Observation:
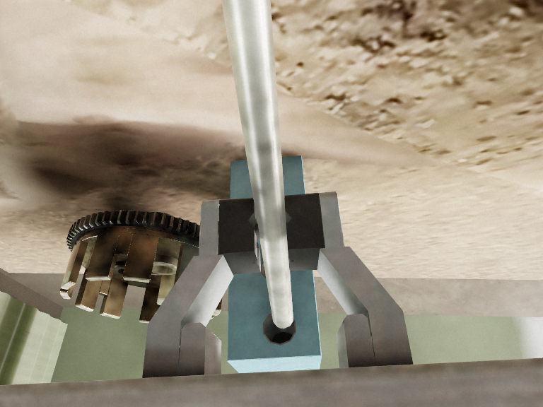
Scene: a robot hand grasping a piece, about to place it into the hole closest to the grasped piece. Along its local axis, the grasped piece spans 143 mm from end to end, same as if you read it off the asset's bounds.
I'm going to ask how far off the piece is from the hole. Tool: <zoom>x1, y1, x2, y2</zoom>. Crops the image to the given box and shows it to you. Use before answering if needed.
<zoom>220, 260, 320, 360</zoom>
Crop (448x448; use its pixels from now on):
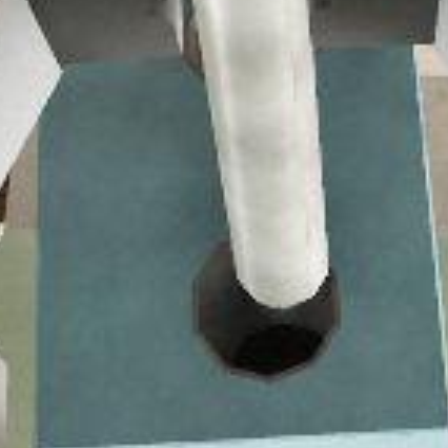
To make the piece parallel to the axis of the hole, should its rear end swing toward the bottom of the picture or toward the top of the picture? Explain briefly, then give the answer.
Leading end at (282, 261)
30 mm back along its center line: (263, 100)
If it were straight, that would be at (262, 161)
The difference has a component of 63.4 px toward the top of the picture
At about 12.0 px/mm, that's 63.4 / 12.0 = 5.3 mm
Its rear end leans asin(5.3 / 30) = 10° that way, so its leading end points toward the bottom of the picture
Answer: down
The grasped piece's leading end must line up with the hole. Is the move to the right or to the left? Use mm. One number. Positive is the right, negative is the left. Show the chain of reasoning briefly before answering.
Leading end at (282, 261), hole at (265, 304)
Gap along the axis ≈ 15.9 mm
Pushed straight in, it lands at (290, 303)
Its miss has a component of 25.0 px to the right
Scale that way ≈ 9.74 px/mm
Offset = 25.0 / 9.74 = 2.6 mm
Answer: -2.6
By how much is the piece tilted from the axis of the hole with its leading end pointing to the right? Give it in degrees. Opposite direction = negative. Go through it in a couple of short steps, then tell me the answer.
Leading end at (282, 261)
30 mm back along its center line: (263, 100)
If it were straight, that would be at (262, 161)
The difference has a component of 1.5 px to the right
At about 12.28 px/mm, that's 1.5 / 12.28 = 0.1 mm
Its rear end leans asin(0.1 / 30) = 0° that way
Answer: 0
